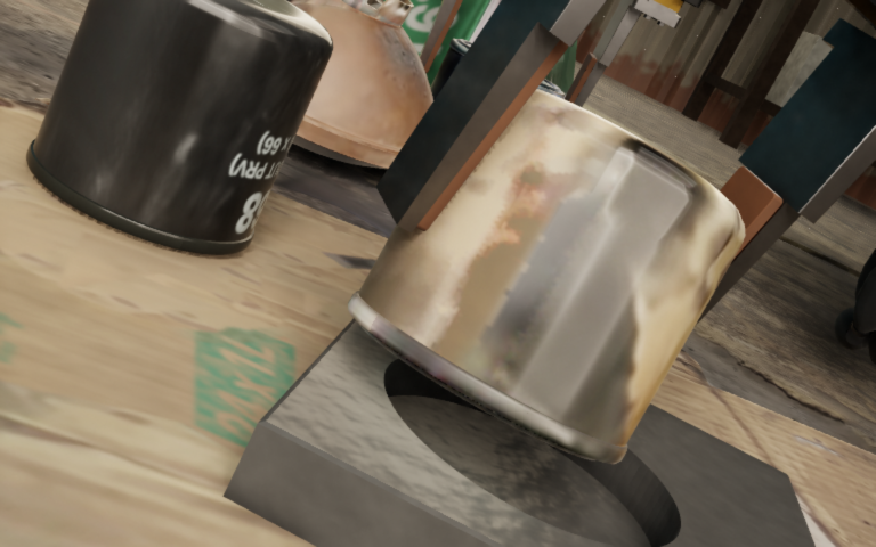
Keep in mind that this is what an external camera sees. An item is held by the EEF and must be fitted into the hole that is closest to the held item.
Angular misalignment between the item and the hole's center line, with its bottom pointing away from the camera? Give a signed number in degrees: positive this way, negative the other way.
-12
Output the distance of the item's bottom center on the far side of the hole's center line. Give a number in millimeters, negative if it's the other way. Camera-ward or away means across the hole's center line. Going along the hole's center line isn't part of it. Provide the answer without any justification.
-4
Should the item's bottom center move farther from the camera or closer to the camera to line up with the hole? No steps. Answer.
farther
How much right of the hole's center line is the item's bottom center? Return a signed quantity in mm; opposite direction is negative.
-16
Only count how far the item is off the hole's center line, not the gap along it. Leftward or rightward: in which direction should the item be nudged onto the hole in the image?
Rightward
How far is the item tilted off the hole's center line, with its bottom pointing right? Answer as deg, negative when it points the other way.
-1
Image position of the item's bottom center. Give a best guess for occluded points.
[479, 387]
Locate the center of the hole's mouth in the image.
[533, 442]
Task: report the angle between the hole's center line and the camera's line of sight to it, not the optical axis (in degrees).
70 degrees
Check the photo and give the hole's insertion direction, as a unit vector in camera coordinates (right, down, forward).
[-0.43, 0.86, 0.25]
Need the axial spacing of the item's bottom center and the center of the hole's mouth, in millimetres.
7 mm
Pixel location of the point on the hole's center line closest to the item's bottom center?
[547, 417]
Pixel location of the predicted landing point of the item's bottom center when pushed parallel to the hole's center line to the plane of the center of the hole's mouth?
[465, 413]
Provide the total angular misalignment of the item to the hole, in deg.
12 degrees
